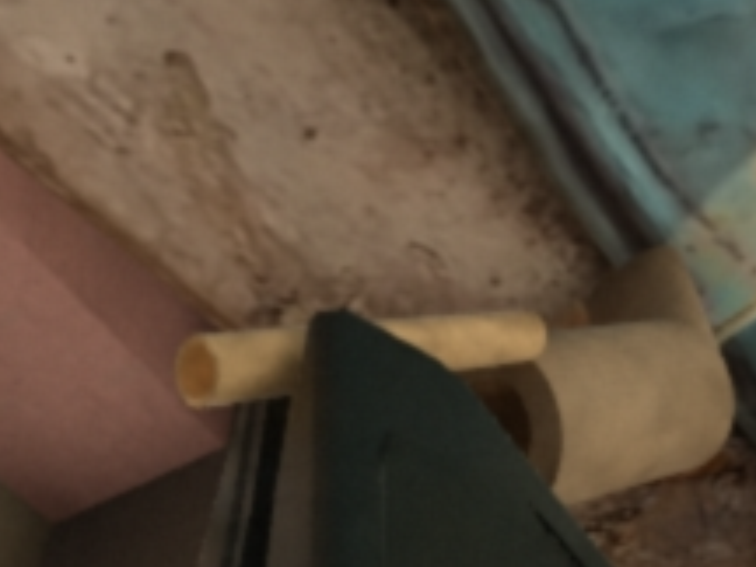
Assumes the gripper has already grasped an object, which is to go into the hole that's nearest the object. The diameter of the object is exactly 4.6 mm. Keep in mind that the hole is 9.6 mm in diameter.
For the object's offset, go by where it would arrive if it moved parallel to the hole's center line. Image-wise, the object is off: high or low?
High
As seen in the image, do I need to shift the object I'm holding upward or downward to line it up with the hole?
downward
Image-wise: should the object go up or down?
Down
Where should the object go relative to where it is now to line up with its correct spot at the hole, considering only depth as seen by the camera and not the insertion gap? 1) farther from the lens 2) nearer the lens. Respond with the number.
1
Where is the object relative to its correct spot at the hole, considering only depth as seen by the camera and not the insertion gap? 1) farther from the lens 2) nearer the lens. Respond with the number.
2
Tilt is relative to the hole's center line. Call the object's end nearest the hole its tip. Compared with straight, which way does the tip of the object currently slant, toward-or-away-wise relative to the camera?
Away from the camera
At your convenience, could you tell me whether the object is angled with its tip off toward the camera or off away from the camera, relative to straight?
Away
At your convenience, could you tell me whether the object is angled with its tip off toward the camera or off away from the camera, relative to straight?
Away
